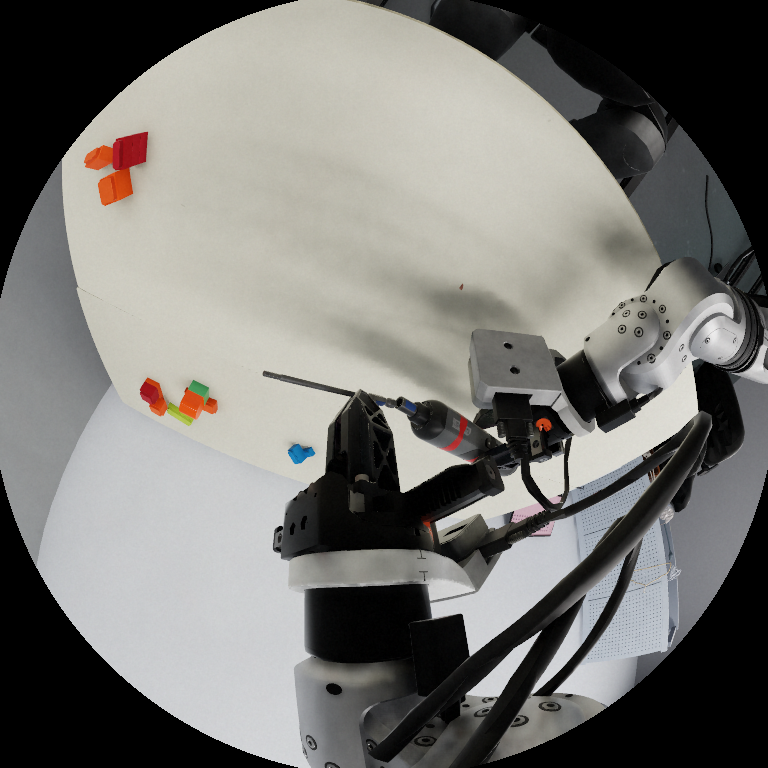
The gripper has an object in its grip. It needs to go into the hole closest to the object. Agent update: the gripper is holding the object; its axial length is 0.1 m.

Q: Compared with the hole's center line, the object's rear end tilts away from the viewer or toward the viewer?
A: Toward
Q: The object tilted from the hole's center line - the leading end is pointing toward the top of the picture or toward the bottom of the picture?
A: Up
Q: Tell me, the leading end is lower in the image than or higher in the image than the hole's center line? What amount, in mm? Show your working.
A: Leading end at (394, 403), hole at (398, 402)
Gap along the axis ≈ 3.3 mm
Pushed straight in, it lands at (397, 405)
Its miss has a component of 3.7 px toward the bottom of the picture
Scale that way ≈ 1.36 px/mm
Offset = 3.7 / 1.36 = 2.7 mm
Final answer: 2.7 mm lower
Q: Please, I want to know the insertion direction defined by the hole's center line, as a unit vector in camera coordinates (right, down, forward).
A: [0.75, 0.45, 0.49]
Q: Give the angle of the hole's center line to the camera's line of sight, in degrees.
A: 56
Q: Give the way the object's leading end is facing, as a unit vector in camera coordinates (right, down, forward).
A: [0.66, 0.20, 0.72]
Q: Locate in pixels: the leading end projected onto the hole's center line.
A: (395, 400)
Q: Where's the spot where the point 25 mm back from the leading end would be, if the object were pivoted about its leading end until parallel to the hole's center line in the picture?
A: (367, 388)
